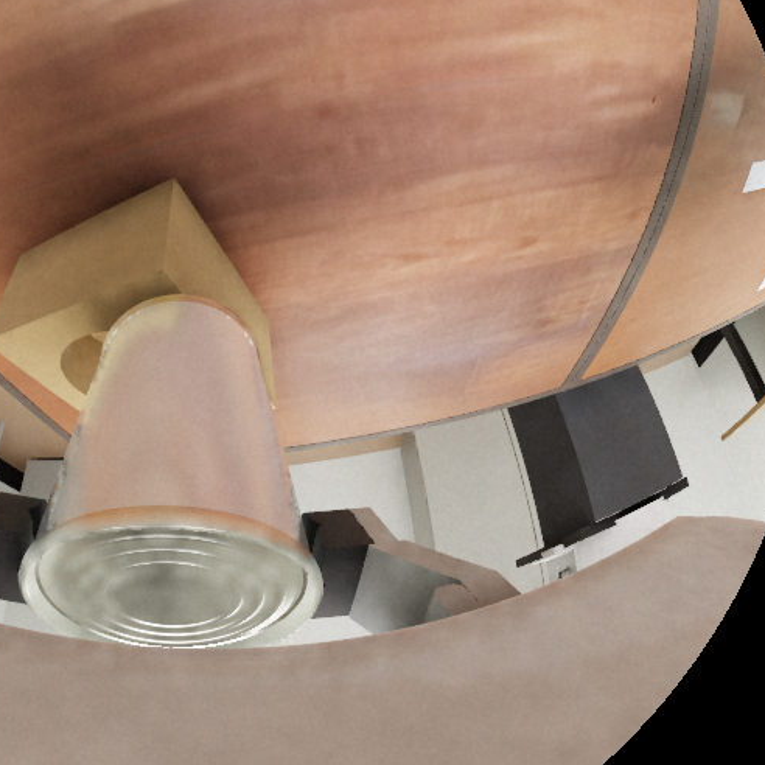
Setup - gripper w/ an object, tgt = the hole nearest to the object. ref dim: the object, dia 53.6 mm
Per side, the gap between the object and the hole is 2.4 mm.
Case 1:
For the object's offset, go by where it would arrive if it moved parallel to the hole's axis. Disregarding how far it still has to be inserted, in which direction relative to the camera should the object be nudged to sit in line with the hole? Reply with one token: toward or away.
away
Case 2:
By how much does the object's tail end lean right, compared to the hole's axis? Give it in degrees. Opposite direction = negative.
-1
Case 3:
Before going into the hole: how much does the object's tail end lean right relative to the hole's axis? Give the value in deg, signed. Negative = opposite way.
-1
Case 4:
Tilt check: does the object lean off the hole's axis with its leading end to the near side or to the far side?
far side
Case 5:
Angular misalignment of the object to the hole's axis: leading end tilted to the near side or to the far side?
far side
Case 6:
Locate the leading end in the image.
(180, 368)
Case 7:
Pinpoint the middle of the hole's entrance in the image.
(131, 375)
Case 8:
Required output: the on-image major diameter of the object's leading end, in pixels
159
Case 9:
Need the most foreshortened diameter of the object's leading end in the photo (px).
137
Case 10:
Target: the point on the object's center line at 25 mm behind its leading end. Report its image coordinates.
(178, 412)
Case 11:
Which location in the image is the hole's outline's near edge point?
(132, 331)
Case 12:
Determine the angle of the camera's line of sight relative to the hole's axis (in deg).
59
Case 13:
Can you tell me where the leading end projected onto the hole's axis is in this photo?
(127, 402)
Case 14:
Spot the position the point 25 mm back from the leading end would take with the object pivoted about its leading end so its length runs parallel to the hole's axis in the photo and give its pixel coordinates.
(175, 436)
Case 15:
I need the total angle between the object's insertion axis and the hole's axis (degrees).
27
